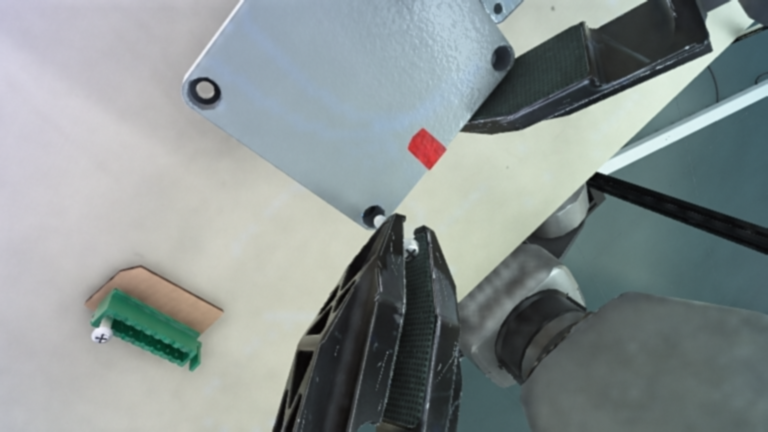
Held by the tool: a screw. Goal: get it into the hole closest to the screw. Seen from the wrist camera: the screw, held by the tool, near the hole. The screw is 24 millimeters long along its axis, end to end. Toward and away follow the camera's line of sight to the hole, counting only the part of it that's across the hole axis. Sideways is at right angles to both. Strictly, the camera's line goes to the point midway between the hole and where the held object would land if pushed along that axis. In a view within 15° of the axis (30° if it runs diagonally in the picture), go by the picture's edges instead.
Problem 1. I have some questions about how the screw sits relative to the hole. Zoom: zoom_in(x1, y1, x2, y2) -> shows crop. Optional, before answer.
zoom_in(320, 170, 420, 270)
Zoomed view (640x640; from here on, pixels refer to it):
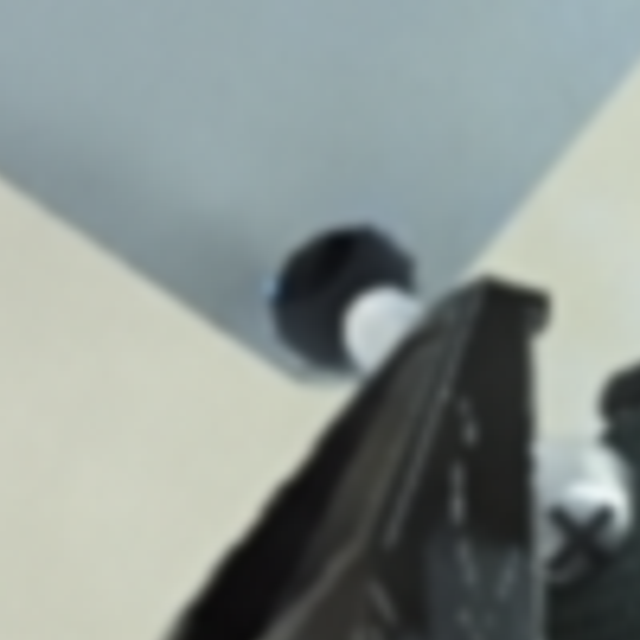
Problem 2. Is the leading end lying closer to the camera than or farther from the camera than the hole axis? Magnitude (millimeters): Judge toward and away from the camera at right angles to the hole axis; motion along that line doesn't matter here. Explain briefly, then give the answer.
Leading end at [377, 321], hole at [344, 299]
Gap along the axis ≈ 6.5 mm
Pushed straight in, it lands at [332, 274]
Its miss has a component of 26.5 px closer to the camera
Scale that way ≈ 15.99 px/mm
Offset = 26.5 / 15.99 = 1.7 mm
Final answer: closer, 1.7 mm
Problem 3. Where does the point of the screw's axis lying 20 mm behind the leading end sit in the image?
[541, 496]
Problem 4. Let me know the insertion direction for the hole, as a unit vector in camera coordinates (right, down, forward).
[-0.38, -0.37, 0.84]
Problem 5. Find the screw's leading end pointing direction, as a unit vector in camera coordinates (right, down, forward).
[-0.38, -0.38, 0.84]
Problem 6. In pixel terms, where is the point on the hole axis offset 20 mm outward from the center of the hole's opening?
[497, 459]
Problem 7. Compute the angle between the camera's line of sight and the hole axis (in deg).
31°
